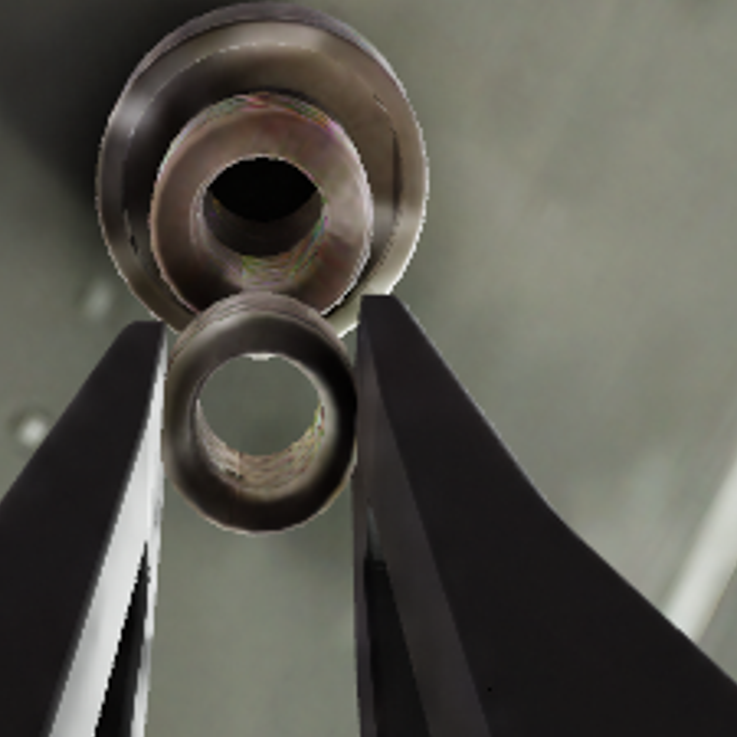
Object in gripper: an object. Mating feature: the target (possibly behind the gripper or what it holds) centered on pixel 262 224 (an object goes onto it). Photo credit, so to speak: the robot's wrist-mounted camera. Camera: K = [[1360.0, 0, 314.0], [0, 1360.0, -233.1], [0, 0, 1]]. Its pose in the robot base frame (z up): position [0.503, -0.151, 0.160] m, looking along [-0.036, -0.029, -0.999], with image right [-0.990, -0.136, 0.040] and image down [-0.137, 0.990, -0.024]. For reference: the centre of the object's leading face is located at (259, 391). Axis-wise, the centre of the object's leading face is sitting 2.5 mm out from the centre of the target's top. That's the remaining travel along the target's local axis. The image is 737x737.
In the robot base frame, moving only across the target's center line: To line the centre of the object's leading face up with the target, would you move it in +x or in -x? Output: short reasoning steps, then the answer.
Move right ≈ 0.2 mm, along [-0.99, -0.14, 0.00]
Move away from the camera ≈ -12.9 mm, along [-0.14, 0.99, 0.00]
x: 0.2 × -0.99 + -12.9 × -0.14 = 1.6 mm
=> +x
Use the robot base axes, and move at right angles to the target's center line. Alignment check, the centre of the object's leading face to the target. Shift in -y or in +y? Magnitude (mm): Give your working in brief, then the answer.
Move right ≈ 0.2 mm, along [-0.99, -0.14, 0.00]
Move away from the camera ≈ -12.9 mm, along [-0.14, 0.99, 0.00]
y: 0.2 × -0.14 + -12.9 × 0.99 = -12.8 mm
=> -y, 12.8 mm
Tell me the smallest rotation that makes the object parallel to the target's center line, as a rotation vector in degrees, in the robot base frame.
[-8, -1, 0]
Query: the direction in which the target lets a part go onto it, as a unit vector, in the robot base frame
[0.00, 0.00, -1.00]
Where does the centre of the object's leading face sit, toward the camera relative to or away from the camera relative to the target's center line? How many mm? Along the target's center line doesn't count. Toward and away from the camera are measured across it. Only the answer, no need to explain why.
Away, 12.9 mm
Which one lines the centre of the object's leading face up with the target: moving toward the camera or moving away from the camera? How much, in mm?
Toward, 12.9 mm
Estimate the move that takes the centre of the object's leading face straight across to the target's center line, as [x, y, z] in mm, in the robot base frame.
[1.6, -12.8, 0.0]
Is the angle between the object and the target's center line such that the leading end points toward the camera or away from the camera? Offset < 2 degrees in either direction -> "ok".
Away
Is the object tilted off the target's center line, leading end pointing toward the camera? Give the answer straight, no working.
No
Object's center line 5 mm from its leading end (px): (259, 409)
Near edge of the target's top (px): (261, 110)
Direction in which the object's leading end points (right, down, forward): [-0.04, 0.16, 0.99]
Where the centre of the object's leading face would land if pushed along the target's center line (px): (259, 378)
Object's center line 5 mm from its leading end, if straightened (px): (259, 419)
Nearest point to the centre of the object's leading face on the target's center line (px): (262, 233)
